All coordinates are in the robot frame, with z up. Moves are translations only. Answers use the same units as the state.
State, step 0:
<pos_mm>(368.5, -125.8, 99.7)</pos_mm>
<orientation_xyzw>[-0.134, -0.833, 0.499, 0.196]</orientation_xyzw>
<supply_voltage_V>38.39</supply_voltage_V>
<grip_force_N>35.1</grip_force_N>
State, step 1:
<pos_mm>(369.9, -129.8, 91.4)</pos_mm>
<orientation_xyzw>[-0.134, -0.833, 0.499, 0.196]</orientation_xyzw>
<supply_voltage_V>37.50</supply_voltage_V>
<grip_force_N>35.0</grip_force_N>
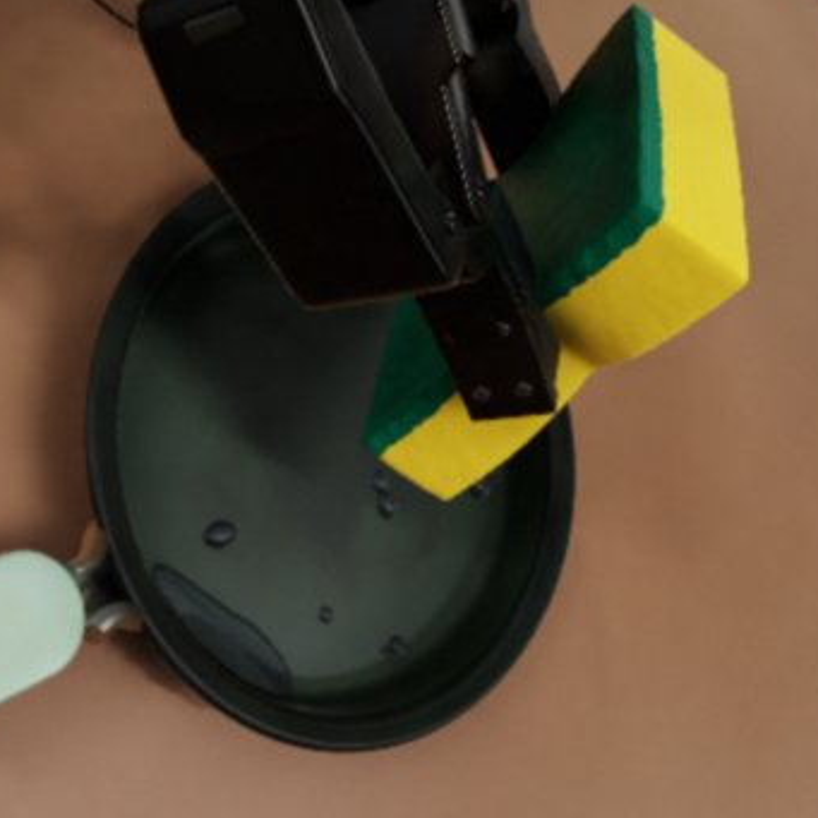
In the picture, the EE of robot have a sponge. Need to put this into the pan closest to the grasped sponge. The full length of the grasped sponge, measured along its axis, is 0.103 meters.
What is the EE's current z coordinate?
91.4 mm
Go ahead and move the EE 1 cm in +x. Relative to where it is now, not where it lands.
(10.0, 0.0, 0.0)
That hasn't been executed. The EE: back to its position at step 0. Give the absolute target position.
(368.5, -125.8, 99.7)
